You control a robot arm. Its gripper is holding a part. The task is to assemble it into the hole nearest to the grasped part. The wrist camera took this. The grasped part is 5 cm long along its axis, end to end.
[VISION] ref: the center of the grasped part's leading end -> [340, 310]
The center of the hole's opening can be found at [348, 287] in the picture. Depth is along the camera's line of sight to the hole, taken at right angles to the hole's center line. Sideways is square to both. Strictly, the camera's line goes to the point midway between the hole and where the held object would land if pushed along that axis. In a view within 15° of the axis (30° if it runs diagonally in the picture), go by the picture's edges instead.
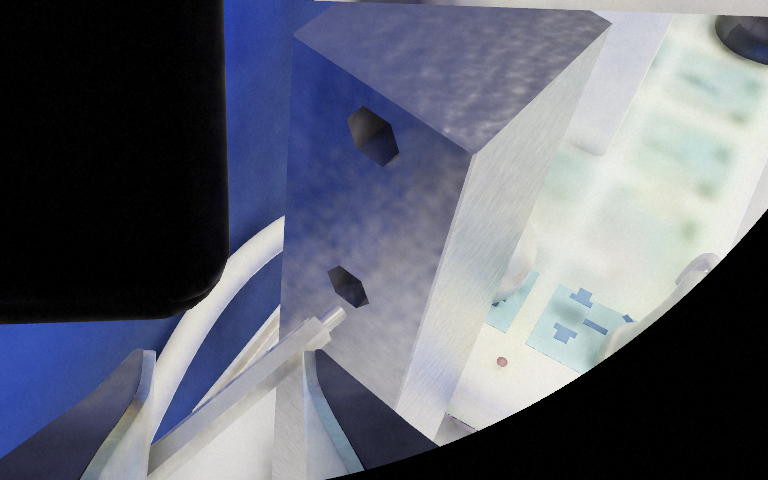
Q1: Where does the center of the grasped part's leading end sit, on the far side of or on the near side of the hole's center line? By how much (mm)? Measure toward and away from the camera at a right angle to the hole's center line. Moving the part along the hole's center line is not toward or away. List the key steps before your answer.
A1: Leading end at [340, 310], hole at [348, 287]
Gap along the axis ≈ 5.2 mm
Pushed straight in, it lands at [360, 291]
Its miss has a component of 6.3 px to the near side
Scale that way ≈ 2.7 px/mm
Offset = 6.3 / 2.7 = 2.3 mm
Answer: near side, 2.3 mm

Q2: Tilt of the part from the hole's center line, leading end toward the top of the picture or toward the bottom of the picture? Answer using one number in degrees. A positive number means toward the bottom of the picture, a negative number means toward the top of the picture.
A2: 4

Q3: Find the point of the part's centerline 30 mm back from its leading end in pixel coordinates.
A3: [200, 427]

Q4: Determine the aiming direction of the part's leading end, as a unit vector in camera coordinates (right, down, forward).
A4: [0.67, -0.54, 0.51]

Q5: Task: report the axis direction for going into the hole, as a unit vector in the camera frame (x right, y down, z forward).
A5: [0.62, -0.59, 0.52]

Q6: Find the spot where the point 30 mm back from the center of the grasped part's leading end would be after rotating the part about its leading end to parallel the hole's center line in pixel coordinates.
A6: [211, 438]

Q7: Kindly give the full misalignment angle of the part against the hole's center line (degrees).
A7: 4°
